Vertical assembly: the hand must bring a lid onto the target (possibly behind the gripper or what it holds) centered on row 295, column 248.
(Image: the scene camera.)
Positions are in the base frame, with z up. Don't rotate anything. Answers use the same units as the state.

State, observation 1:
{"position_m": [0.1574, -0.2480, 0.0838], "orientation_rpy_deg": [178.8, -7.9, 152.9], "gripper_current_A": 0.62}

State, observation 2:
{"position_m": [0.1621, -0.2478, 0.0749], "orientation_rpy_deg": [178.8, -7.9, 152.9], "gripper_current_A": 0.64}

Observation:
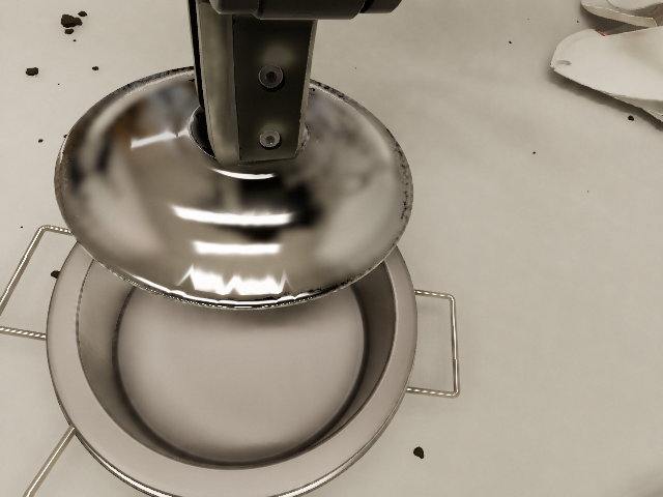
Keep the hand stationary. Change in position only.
[0.0000, 0.0000, 0.0000]
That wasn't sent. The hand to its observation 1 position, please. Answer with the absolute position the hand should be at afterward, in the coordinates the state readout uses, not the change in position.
[0.1574, -0.2480, 0.0838]
